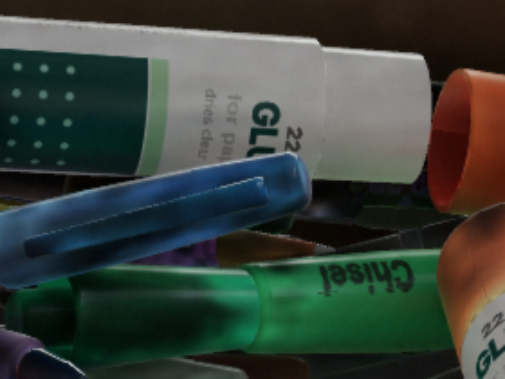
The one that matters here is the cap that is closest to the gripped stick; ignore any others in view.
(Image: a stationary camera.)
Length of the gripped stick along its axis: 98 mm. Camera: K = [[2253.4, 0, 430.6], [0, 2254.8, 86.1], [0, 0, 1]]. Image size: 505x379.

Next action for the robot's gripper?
Tilt the gripped stick's tail end 4.3 deg up in the image, pivoting on its leading end. Move the gripped stick 3.0 mm down in the image and 0.8 mm away from the camera. Then slide it straight in.
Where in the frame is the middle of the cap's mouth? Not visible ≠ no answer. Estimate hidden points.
(449, 140)
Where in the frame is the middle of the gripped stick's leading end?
(413, 118)
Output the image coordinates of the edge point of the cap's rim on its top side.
(458, 74)
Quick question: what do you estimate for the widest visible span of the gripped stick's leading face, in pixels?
130
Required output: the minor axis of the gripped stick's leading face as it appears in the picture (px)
35
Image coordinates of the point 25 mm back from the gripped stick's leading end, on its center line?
(277, 110)
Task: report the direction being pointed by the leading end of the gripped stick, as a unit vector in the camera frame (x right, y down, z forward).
[0.96, 0.06, 0.28]
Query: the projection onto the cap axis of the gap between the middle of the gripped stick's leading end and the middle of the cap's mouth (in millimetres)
7.5
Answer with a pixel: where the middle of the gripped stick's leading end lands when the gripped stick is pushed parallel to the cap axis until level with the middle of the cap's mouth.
(452, 123)
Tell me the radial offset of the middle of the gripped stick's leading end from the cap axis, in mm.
3.1
